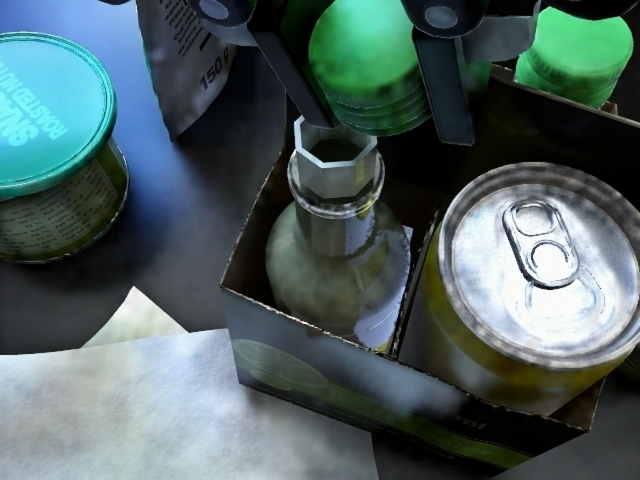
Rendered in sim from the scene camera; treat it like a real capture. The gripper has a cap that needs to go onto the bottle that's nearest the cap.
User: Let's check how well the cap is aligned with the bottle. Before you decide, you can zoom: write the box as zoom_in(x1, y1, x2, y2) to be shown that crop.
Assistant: zoom_in(210, 0, 550, 340)
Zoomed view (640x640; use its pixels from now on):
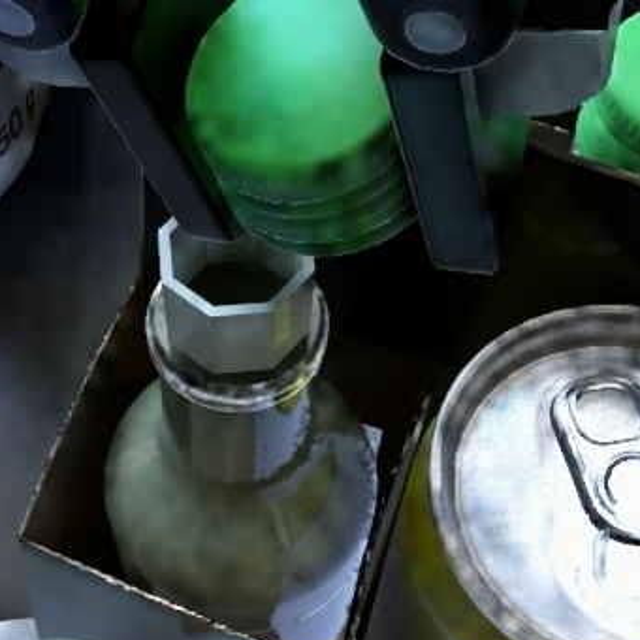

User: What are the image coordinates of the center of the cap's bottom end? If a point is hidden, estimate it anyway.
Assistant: (338, 160)

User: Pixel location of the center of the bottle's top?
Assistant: (236, 248)

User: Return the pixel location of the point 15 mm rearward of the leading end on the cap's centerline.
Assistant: (306, 78)

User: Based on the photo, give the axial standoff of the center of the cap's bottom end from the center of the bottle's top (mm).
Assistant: 19 mm

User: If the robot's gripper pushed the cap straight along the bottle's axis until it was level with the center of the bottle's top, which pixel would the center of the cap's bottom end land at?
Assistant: (328, 261)

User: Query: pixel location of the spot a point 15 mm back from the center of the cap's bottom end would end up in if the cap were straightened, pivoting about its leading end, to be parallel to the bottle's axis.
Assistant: (348, 61)

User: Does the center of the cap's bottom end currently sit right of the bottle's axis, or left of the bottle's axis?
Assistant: Right

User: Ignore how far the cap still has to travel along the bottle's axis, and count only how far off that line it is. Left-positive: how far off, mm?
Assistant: -12 mm

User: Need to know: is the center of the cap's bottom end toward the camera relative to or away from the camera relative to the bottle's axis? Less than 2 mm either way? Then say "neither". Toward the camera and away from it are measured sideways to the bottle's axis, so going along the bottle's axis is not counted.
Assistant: neither

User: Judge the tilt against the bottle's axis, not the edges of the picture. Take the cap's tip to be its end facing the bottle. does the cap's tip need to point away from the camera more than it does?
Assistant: no

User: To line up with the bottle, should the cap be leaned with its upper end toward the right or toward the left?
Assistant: Its upper end should be leaned toward the right.

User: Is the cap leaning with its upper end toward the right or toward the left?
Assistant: Its upper end is leaning toward the left.
